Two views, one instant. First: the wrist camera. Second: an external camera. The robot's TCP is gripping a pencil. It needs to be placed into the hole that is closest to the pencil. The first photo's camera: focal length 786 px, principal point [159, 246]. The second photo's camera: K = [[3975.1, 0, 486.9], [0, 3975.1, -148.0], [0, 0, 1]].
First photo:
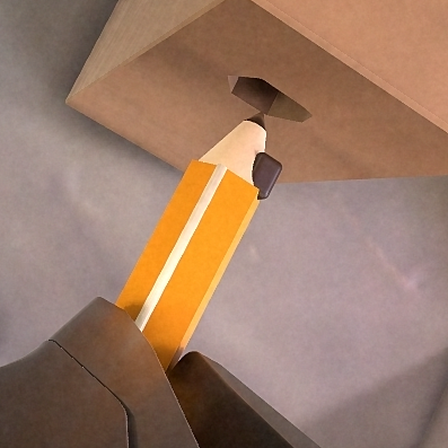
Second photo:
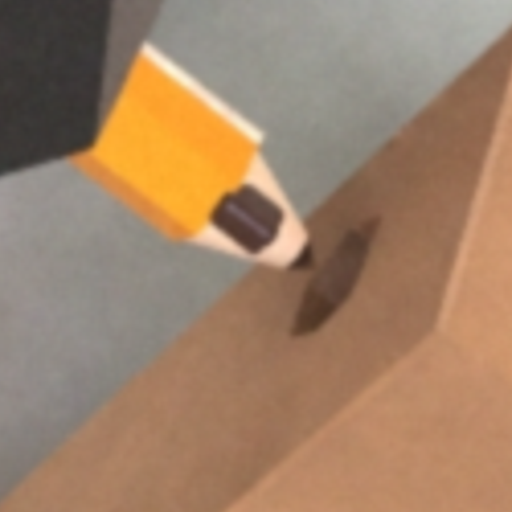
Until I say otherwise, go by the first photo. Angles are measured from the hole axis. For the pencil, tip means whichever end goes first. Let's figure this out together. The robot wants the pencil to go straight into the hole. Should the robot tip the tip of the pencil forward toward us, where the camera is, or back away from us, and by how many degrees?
Forward toward us, 4 degrees.
